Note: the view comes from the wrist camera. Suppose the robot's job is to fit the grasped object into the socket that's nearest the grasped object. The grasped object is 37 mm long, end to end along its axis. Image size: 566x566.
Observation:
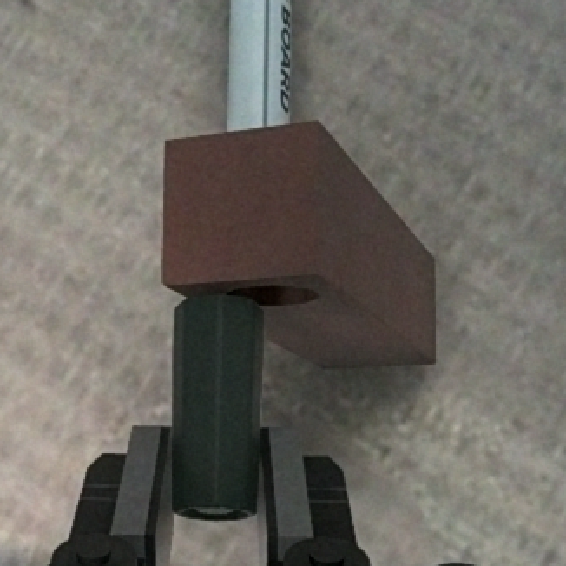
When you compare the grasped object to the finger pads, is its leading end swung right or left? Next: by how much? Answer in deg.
0.5° right
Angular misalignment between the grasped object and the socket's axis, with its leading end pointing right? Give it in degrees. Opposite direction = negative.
0.2
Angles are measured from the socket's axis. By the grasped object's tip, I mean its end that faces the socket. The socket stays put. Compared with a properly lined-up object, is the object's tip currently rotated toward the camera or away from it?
The tip is rotated 9.2° away from the camera.
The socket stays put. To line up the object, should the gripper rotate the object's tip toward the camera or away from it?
Rotate the tip 9.2° toward the camera.
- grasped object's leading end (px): [218, 309]
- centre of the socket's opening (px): [271, 296]
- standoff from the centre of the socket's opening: 2.5 mm
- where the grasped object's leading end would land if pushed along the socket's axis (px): [219, 295]
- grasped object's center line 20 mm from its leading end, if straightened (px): [217, 422]
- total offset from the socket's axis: 9.3 mm
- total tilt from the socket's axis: 9.2°
